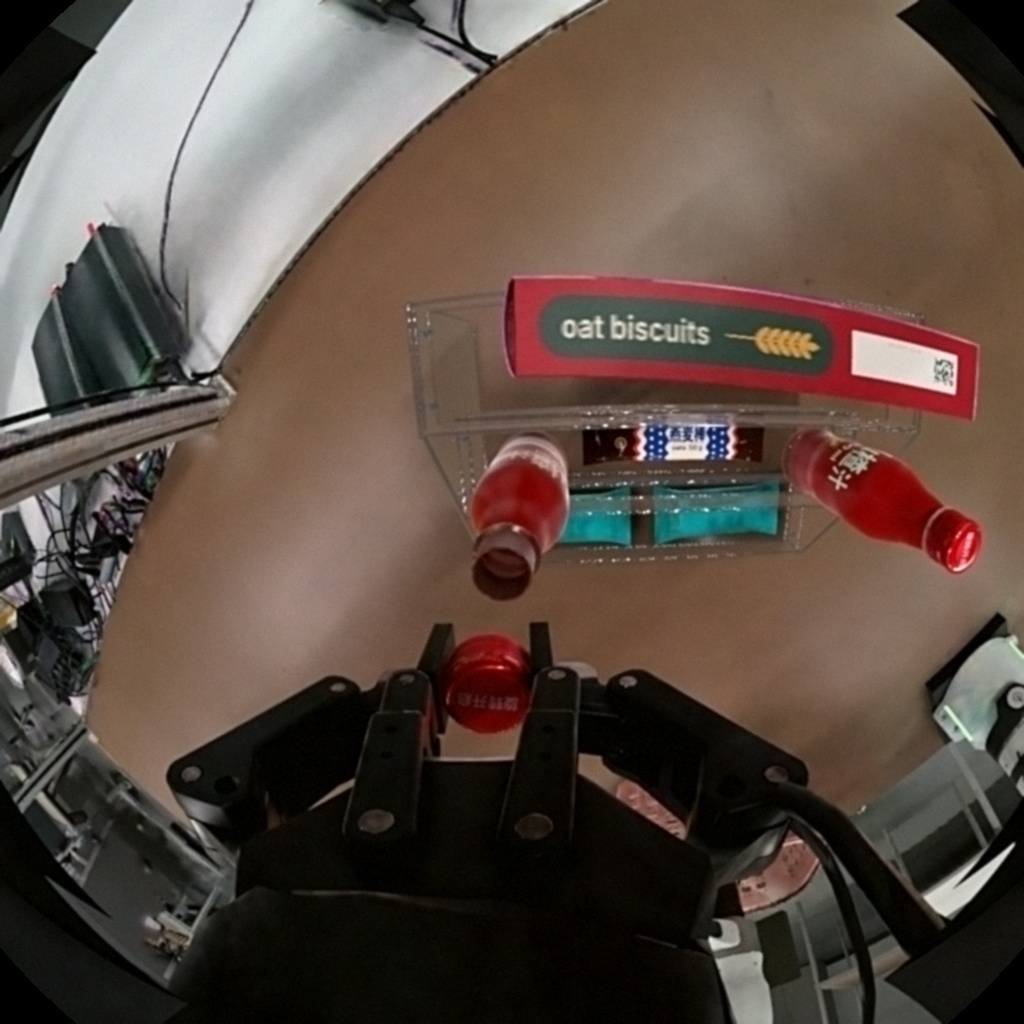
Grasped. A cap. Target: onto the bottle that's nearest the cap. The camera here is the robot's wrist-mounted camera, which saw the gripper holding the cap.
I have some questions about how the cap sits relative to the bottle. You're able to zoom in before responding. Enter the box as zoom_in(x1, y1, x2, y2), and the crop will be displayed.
zoom_in(400, 460, 700, 760)
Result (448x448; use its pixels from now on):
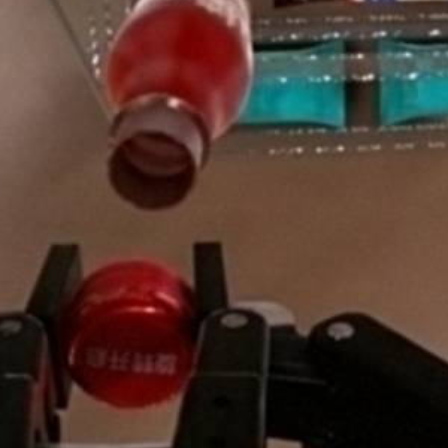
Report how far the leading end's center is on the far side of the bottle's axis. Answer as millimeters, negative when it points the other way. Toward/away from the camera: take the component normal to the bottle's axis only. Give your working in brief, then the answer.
Leading end at (135, 314), bottle at (151, 171)
Gap along the axis ≈ 36.7 mm
Pushed straight on, it lands at (156, 228)
Its miss has a component of 53.1 px to the far side
Scale that way ≈ 3.29 px/mm
Offset = 53.1 / 3.29 = 16.1 mm
Answer: 16.1
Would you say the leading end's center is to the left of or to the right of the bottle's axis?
Right
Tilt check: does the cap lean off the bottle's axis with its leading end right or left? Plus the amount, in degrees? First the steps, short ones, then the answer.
Leading end at (135, 314)
10 mm back along its center line: (133, 337)
If it were straight, that would be at (128, 343)
The difference has a component of 3.4 px right
At about 4.81 px/mm, that's 3.4 / 4.81 = 0.7 mm
Its tail end leans asin(0.7 / 10) = 4° that way, so its leading end points left
Answer: 4° left
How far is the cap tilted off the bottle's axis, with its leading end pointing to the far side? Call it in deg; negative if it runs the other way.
11
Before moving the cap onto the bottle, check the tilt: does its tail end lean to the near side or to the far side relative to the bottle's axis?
Near side
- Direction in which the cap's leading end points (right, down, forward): [0.00, -0.17, 0.99]
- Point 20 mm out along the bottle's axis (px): (139, 211)
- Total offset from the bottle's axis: 16.9 mm
